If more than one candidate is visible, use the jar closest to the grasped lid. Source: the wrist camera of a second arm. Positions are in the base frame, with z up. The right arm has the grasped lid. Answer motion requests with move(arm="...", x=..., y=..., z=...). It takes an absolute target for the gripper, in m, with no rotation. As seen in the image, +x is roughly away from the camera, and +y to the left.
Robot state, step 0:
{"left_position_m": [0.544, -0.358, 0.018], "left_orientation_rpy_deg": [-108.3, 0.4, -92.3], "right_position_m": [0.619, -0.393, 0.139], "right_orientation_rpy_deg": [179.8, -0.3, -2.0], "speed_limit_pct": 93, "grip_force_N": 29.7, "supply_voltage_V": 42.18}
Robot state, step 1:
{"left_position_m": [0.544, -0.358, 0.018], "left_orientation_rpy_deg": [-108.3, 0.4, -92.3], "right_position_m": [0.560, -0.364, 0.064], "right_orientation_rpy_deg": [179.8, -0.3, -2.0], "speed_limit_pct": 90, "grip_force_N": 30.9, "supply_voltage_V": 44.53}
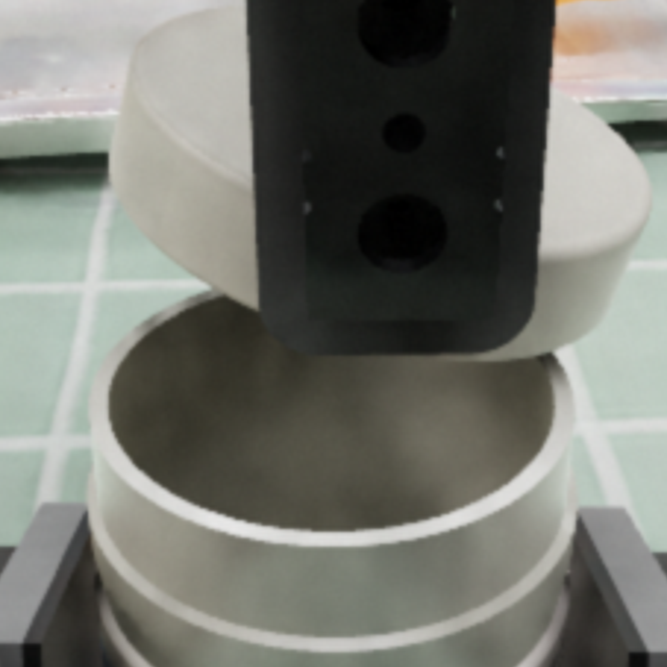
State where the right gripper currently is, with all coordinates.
[0.560, -0.364, 0.064]
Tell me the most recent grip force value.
30.9 N
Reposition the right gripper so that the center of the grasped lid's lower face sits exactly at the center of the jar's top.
move(arm="right", x=0.542, y=-0.360, z=0.054)
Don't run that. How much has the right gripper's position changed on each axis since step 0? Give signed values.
[-0.059, 0.029, -0.075]
